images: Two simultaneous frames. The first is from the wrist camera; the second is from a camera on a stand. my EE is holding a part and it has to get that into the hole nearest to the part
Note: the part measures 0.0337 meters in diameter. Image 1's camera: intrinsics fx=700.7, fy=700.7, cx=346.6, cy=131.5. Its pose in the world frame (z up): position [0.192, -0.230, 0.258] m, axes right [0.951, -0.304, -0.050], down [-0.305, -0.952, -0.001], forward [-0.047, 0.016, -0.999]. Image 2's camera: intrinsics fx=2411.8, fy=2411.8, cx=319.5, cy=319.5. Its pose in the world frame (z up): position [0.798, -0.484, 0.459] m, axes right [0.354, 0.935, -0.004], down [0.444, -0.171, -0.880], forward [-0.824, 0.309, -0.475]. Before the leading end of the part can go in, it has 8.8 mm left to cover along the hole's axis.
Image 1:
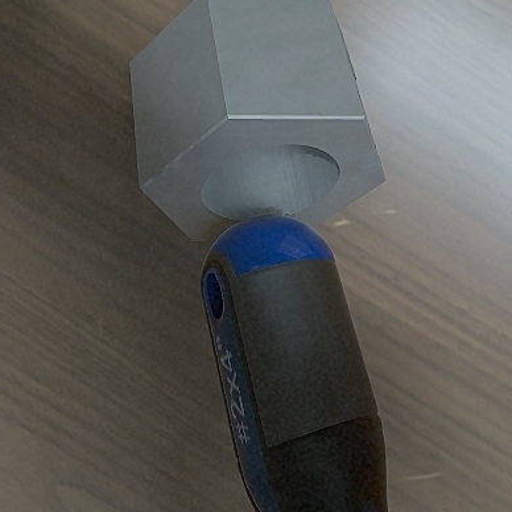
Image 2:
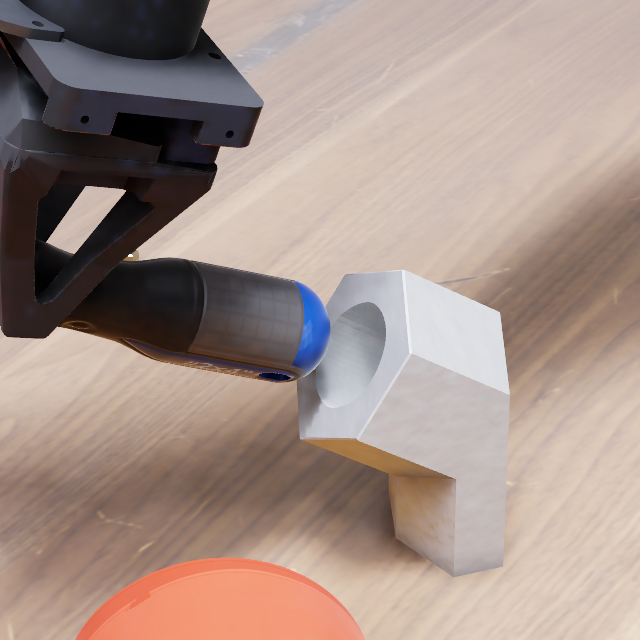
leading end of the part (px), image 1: (255,222)
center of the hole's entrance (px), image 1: (271,185)
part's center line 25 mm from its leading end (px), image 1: (279,318)
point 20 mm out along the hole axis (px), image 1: (285,253)
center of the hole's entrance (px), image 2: (350,354)
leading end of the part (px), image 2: (321,338)
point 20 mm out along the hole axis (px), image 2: (301,334)
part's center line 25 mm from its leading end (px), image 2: (254,325)
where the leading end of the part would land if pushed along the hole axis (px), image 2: (342,347)
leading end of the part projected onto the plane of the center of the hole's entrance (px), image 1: (250,193)
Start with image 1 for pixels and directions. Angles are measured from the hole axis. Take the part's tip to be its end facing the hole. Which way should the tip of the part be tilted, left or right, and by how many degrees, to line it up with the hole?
Right, 3 degrees
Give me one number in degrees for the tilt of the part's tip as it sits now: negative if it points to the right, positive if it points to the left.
+3°
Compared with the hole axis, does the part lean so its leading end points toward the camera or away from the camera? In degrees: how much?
10° toward
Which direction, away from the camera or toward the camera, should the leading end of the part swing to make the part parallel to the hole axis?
away
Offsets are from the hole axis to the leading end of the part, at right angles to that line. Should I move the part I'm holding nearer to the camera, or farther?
I should move it nearer.
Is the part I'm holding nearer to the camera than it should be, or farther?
It's farther than it should be.
